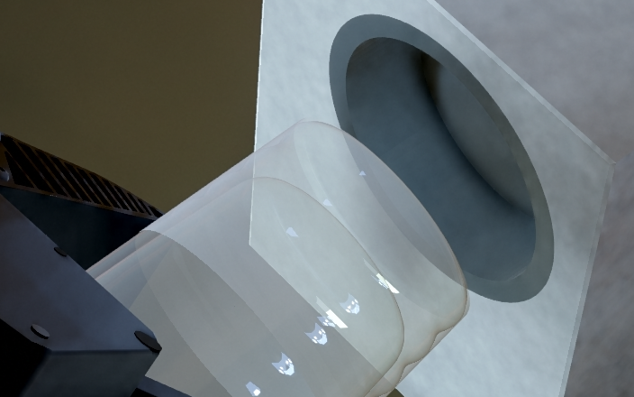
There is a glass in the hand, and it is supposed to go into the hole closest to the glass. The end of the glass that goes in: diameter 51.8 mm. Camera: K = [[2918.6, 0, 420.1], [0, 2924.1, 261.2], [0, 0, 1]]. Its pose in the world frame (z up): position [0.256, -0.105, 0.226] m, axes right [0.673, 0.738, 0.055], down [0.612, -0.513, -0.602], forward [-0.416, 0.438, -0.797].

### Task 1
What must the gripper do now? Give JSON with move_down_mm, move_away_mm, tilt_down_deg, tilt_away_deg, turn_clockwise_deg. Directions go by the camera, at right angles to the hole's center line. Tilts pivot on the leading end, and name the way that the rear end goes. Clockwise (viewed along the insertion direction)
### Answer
{"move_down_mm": -3.0, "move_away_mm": -3.2, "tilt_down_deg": -6, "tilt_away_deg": -8, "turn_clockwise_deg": 0}
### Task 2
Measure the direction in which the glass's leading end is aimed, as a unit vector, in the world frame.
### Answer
[-0.02, 0.99, 0.17]
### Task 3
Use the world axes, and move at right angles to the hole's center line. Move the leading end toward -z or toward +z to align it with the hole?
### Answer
+z
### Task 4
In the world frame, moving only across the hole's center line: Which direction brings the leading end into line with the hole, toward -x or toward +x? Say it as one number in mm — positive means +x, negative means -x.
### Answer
-1.1
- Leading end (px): [384, 216]
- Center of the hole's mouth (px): [438, 160]
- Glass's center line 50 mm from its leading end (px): [190, 381]
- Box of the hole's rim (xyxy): [346, 37, 535, 280]
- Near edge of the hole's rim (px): [494, 122]
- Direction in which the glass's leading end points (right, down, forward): [0.72, -0.62, 0.31]
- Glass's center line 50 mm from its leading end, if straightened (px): [183, 354]
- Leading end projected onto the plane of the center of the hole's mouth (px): [440, 178]
